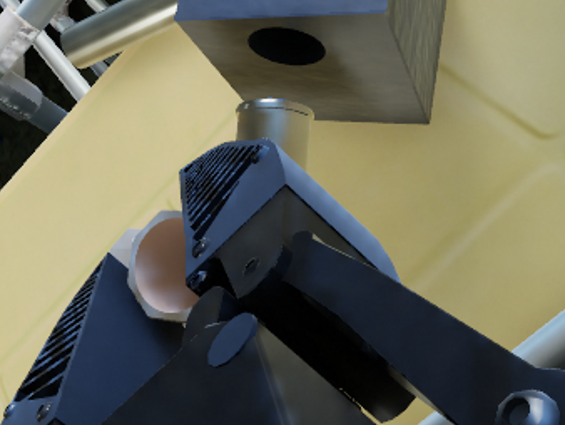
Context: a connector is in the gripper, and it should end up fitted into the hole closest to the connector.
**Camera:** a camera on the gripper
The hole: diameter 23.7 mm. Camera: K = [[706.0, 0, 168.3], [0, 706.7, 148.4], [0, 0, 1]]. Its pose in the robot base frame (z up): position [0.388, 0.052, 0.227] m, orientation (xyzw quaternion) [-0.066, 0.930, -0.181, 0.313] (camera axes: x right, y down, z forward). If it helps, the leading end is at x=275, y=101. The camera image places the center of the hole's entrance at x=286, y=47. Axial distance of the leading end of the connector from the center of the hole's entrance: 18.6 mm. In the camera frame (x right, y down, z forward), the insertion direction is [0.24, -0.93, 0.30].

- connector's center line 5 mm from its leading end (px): x=274, y=118
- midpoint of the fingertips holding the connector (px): x=183, y=246
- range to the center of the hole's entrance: 22.0 cm
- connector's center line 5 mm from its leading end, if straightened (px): x=272, y=117
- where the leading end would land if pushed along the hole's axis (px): x=287, y=46

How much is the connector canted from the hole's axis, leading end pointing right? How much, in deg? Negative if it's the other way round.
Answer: -7

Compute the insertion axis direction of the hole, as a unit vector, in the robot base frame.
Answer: [0.00, -1.00, 0.00]

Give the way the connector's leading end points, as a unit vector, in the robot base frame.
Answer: [0.05, -0.99, 0.15]

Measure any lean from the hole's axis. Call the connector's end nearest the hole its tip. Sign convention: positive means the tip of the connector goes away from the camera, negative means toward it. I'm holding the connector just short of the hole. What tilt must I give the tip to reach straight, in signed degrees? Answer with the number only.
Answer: 6

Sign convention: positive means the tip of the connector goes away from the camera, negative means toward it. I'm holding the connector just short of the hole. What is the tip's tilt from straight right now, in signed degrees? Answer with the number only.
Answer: -6

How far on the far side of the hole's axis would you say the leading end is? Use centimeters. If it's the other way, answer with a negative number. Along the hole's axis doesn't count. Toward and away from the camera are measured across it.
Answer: -0.07
